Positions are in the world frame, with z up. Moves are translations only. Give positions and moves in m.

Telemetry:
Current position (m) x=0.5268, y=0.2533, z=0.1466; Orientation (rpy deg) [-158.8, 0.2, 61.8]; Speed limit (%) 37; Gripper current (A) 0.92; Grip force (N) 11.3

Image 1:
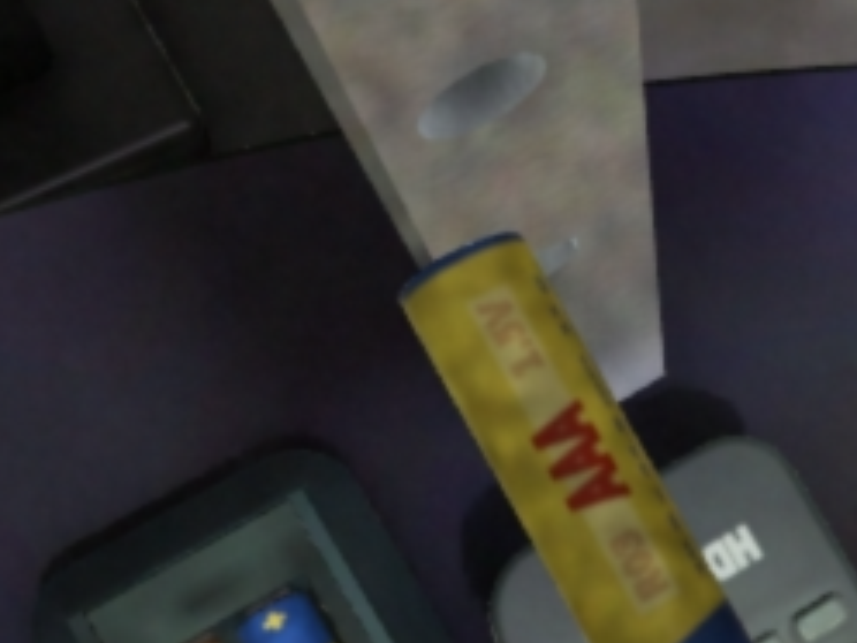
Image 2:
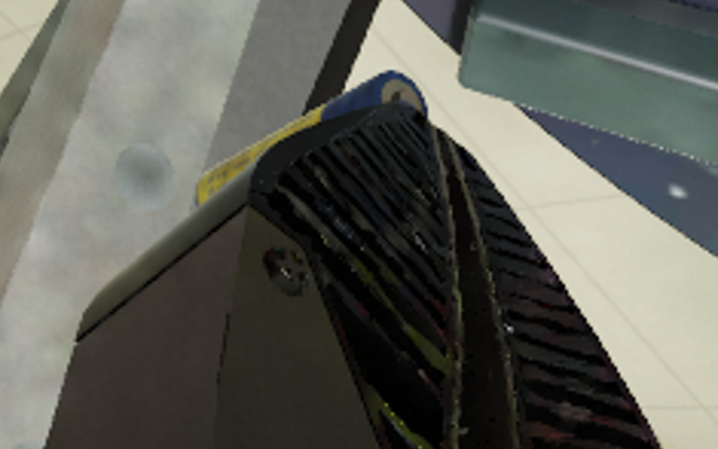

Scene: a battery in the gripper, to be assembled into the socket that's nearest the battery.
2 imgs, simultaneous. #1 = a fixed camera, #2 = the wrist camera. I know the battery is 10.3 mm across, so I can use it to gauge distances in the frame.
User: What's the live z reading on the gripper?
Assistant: 0.1466
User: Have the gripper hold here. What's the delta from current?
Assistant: x=0.0000, y=0.0000, z=0.0000
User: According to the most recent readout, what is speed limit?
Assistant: 37%
